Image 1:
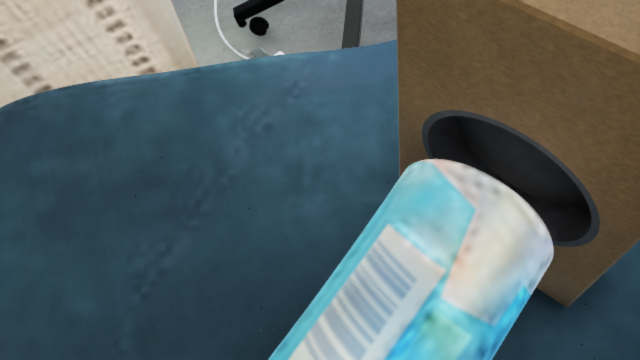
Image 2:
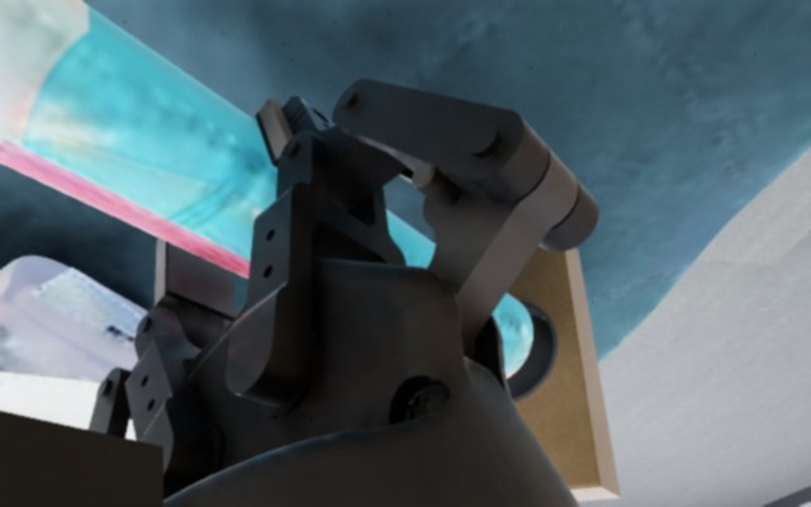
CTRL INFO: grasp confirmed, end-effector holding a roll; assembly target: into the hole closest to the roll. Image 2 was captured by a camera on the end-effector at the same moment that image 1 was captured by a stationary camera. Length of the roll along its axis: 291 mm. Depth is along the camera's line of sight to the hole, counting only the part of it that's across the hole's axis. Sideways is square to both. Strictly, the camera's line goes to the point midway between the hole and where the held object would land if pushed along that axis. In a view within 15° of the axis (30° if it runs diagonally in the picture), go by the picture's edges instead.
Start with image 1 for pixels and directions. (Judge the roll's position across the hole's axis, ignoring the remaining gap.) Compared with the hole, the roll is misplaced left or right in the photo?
Left
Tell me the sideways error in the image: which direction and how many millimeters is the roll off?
Left, 0.6 mm
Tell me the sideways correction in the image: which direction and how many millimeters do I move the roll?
Right, 0.6 mm
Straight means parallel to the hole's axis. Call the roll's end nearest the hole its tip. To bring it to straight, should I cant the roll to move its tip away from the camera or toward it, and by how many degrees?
Tip toward the camera, 3.7°
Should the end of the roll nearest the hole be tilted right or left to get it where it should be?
right
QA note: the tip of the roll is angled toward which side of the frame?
Left
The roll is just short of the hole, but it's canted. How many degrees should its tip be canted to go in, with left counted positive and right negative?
-3.0°
